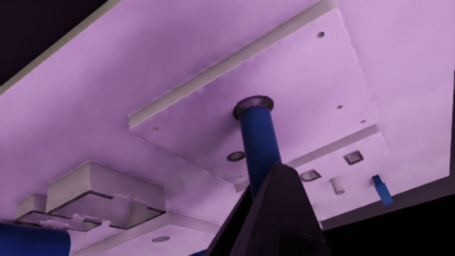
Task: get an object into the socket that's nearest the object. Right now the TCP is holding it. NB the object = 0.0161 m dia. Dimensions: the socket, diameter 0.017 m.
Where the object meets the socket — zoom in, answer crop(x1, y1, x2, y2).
crop(190, 80, 330, 220)
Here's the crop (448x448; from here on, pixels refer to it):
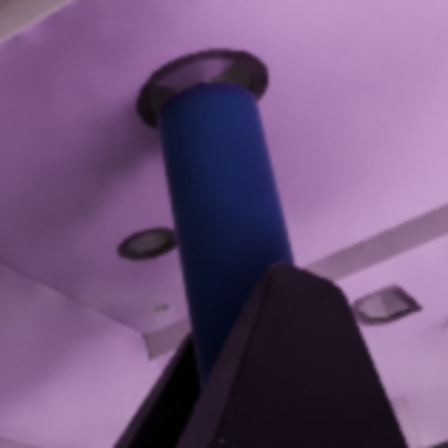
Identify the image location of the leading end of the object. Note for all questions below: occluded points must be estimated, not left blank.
(206,110)
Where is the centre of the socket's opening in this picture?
(201,93)
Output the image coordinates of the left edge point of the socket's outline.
(150,108)
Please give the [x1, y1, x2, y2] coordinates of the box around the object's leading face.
[156, 79, 257, 139]
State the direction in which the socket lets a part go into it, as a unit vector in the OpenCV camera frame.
[-0.20, -0.82, 0.54]
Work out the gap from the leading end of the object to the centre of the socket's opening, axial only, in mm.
4.8
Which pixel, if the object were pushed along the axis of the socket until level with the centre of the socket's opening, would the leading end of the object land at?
(199,86)
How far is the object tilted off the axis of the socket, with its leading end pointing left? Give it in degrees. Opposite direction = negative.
-5
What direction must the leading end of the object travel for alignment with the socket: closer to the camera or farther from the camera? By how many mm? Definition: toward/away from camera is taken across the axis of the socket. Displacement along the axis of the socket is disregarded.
1.8 mm farther
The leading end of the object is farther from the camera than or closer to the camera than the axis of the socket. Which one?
Closer
